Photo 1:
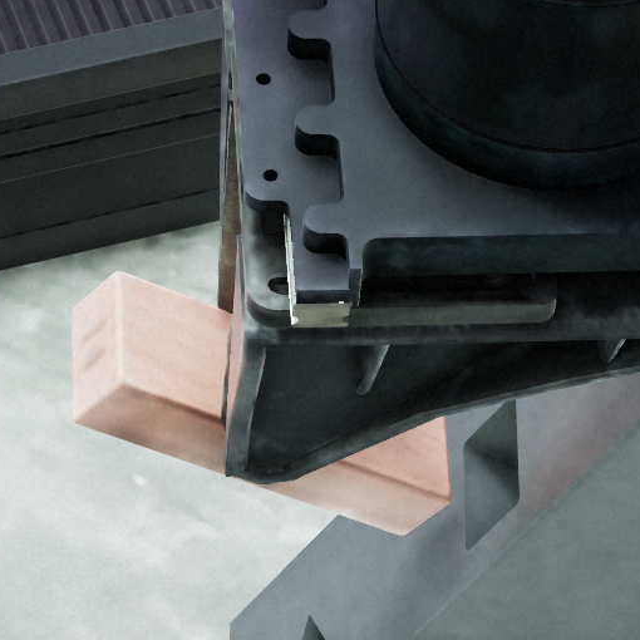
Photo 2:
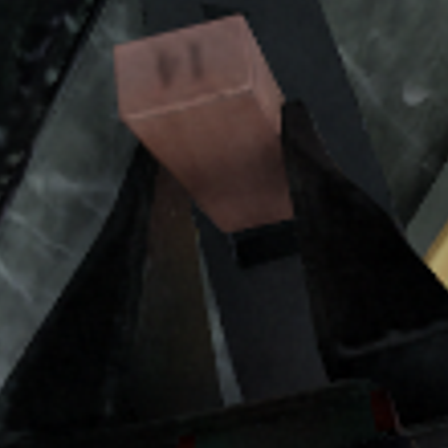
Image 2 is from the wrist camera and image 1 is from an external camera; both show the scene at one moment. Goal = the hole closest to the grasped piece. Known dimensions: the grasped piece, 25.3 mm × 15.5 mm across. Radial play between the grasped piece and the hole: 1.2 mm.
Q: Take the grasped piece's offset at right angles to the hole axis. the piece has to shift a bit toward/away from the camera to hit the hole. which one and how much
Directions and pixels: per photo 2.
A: toward, 3.2 mm
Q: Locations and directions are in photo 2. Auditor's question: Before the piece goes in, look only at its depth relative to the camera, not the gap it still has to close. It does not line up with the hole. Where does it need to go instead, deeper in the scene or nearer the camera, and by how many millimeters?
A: Nearer the camera, 3.2 mm
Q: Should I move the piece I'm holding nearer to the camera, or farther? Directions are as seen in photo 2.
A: I should move it nearer.
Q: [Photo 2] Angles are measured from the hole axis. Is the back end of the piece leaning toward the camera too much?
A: Yes
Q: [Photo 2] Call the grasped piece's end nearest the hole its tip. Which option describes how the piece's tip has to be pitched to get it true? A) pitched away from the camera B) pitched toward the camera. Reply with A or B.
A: B
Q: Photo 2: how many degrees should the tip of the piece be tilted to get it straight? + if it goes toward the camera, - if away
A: +4.2°
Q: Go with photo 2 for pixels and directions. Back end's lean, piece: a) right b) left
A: b
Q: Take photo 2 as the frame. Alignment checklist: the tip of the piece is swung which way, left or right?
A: right
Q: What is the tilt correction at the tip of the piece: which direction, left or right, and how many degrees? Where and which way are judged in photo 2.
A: Left, 7.8°
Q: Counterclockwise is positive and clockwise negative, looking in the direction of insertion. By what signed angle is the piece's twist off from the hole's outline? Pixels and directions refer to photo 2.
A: -6.0°
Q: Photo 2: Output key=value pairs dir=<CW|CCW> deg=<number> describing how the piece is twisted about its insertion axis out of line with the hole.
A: dir=CW deg=6.0
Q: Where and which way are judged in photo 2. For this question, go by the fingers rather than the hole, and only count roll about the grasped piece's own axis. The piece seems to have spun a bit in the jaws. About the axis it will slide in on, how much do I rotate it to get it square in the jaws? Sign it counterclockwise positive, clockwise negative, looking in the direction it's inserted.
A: 1.6°
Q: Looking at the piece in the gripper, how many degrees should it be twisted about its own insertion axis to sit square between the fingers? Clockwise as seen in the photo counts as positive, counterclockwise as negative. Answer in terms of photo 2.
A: -1.6°
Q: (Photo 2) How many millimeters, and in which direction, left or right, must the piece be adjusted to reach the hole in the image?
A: 2.1 mm, right
